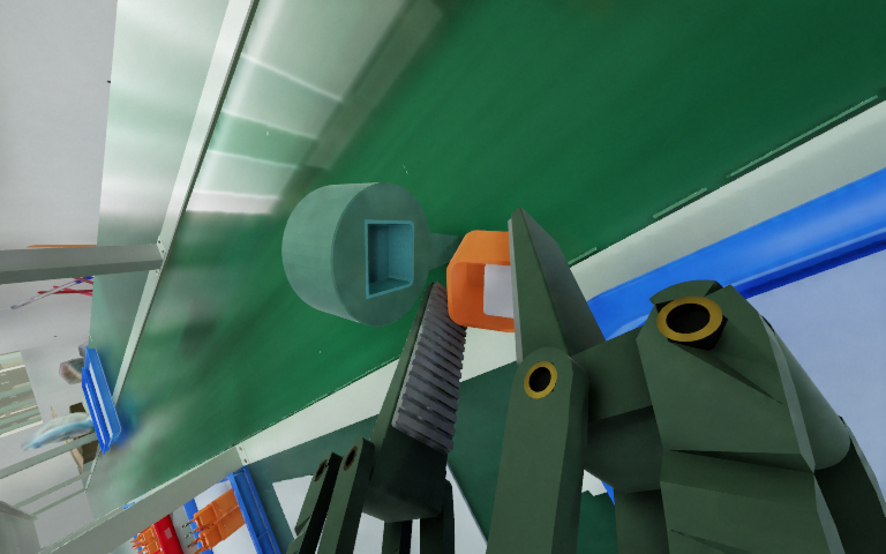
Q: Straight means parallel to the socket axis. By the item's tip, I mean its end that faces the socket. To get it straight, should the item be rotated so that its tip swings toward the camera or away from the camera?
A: Away from the camera

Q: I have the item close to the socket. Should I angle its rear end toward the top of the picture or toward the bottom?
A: Bottom

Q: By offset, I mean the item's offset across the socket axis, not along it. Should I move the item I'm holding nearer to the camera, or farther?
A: I should move it nearer.

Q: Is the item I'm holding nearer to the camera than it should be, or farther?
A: It's farther than it should be.

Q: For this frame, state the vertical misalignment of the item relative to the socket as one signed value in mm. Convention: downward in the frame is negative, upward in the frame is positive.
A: -4 mm

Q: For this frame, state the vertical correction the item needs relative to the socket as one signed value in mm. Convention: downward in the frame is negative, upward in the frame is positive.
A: +4 mm

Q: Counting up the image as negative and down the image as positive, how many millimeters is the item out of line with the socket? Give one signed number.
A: +4 mm
